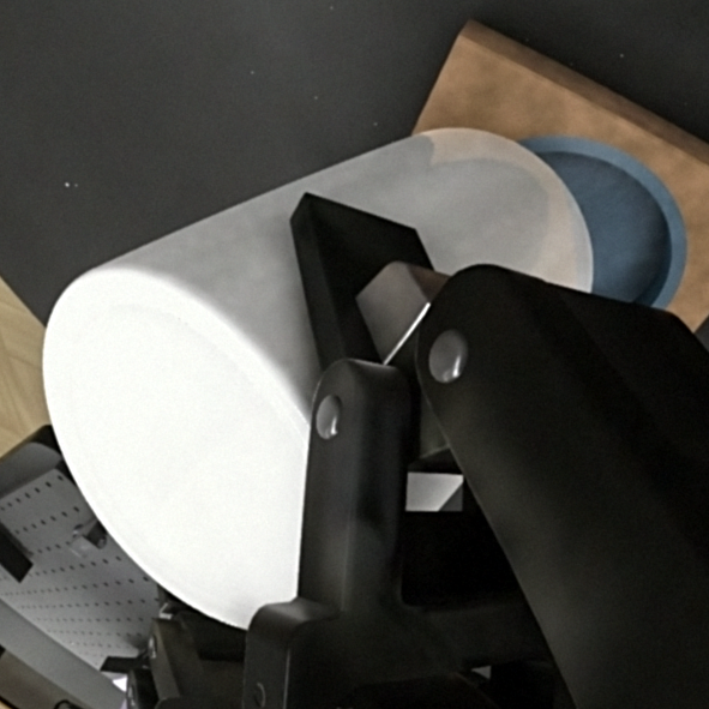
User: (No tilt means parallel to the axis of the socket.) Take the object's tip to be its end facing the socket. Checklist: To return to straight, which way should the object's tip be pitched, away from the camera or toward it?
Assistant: The tip should be pitched 14° toward the camera.
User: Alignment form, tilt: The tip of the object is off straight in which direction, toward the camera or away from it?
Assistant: The tip is off straight by 14° away from the camera.
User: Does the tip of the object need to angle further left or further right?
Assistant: Further left
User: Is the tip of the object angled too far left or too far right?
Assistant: Too far right
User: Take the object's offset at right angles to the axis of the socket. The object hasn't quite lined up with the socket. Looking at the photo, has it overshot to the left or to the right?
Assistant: It has overshot to the left.
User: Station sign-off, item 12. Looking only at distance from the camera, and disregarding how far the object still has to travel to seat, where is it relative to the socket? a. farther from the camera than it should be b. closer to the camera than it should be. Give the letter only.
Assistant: b
